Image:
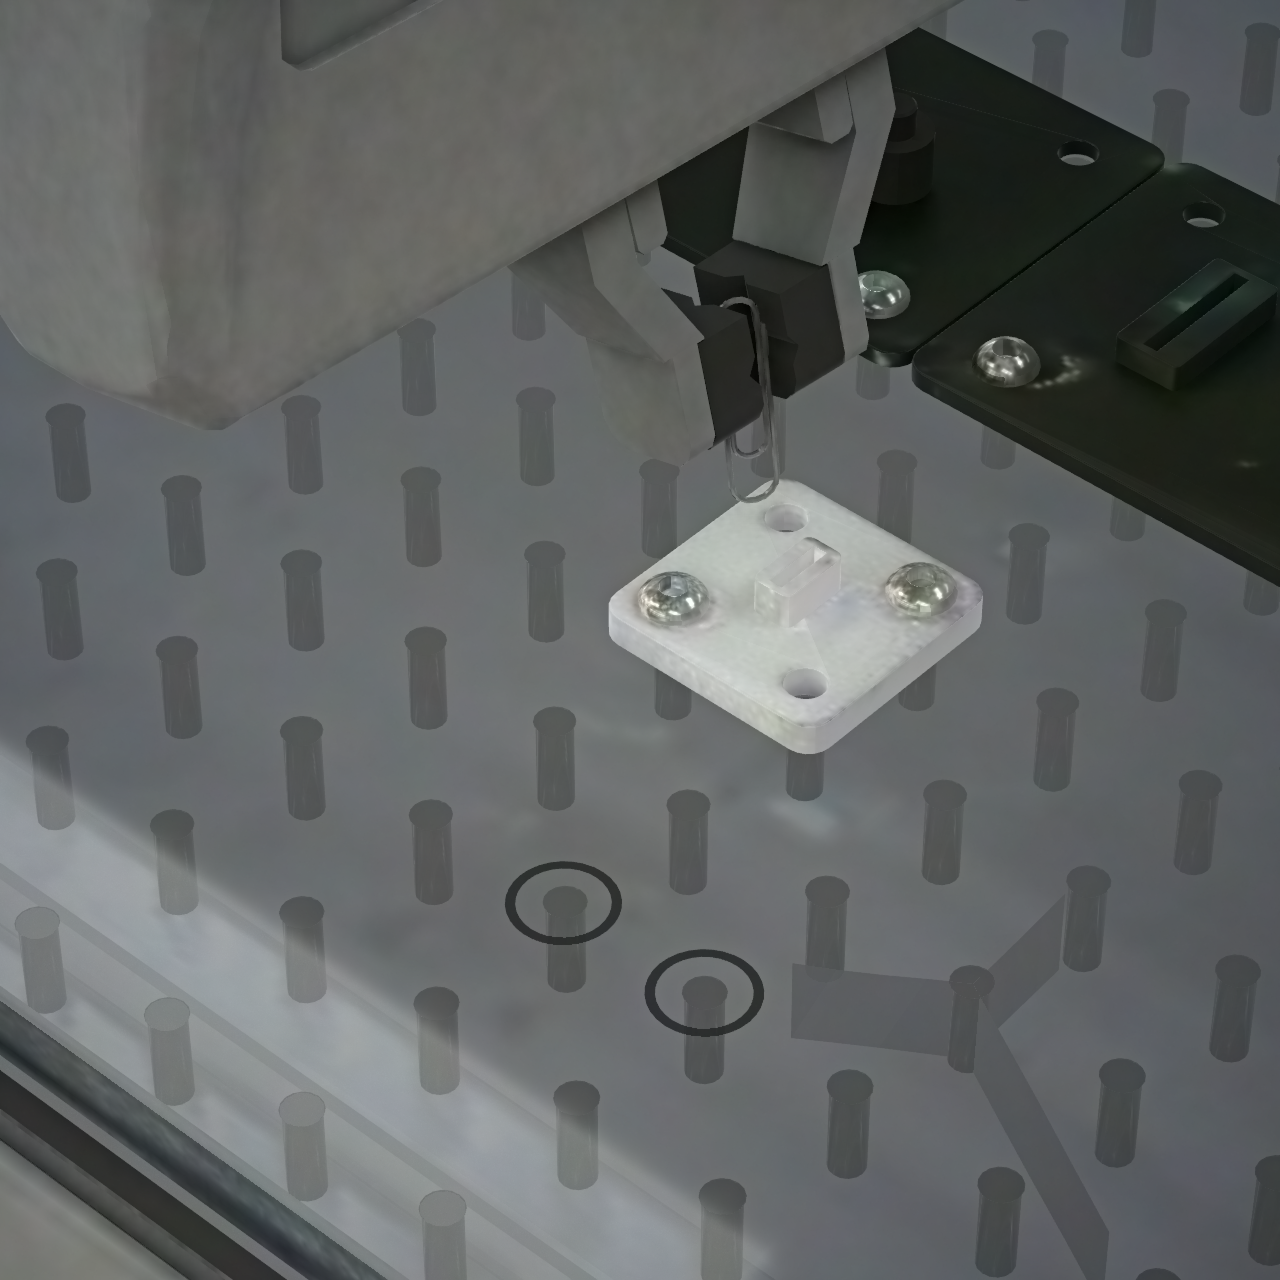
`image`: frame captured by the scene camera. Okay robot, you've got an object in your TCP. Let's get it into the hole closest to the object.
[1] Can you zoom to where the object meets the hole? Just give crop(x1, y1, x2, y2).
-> crop(610, 400, 880, 670)
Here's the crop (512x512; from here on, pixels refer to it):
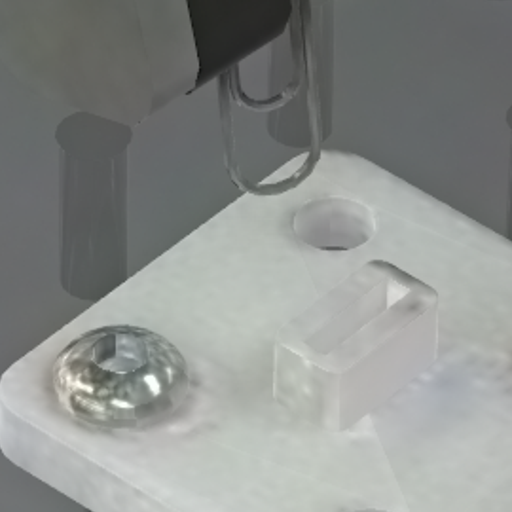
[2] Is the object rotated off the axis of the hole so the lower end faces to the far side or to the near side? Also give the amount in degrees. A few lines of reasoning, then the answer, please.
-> Lower end at (277, 193)
10 mm back along its center line: (267, 83)
If it were straight, that would be at (279, 91)
The difference has a component of 7.9 px to the far side
At about 8.73 px/mm, that's 7.9 / 8.73 = 0.9 mm
Its top leans asin(0.9 / 10) = 5° that way, so its lower end points to the near side
Answer: 5° to the near side
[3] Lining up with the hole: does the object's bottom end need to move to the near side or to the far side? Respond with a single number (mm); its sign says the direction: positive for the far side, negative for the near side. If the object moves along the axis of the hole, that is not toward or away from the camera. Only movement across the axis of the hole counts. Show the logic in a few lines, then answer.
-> Lower end at (277, 193), hole at (356, 314)
Gap along the axis ≈ 5.9 mm
Pushed straight in, it lands at (276, 253)
Its miss has a component of 59.5 px to the far side
Scale that way ≈ 8.84 px/mm
Offset = 59.5 / 8.84 = 6.7 mm
Answer: -6.7
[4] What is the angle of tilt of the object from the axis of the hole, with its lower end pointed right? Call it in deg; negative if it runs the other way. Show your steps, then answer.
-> Lower end at (277, 193)
10 mm back along its center line: (267, 83)
If it were straight, that would be at (279, 91)
The difference has a component of 12.5 px left
At about 13.54 px/mm, that's 12.5 / 13.54 = 0.9 mm
Its top leans asin(0.9 / 10) = 5° that way, so its lower end points right
Answer: 5
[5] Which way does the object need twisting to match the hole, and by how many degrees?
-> Counterclockwise, 30°
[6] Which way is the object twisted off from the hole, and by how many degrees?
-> Clockwise, 30°
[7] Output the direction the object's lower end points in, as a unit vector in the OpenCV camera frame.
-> [0.09, 0.79, 0.60]
